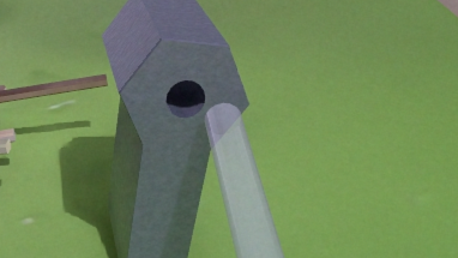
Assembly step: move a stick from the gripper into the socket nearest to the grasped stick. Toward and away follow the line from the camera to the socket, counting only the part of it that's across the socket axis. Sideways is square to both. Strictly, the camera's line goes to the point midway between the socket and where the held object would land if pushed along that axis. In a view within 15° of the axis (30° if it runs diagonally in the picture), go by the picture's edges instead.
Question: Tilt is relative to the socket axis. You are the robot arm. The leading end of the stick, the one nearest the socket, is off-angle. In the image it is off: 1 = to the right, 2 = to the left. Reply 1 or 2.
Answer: 1

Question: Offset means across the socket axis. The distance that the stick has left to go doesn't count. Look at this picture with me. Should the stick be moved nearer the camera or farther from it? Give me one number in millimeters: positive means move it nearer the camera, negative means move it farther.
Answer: +5.7 mm

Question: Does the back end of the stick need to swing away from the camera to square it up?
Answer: No

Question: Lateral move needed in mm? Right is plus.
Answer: -4.7 mm

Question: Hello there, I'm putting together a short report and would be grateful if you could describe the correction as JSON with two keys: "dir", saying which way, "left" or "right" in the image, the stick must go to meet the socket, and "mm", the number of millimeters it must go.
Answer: {"dir": "left", "mm": 4.7}

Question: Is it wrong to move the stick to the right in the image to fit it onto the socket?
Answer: Yes
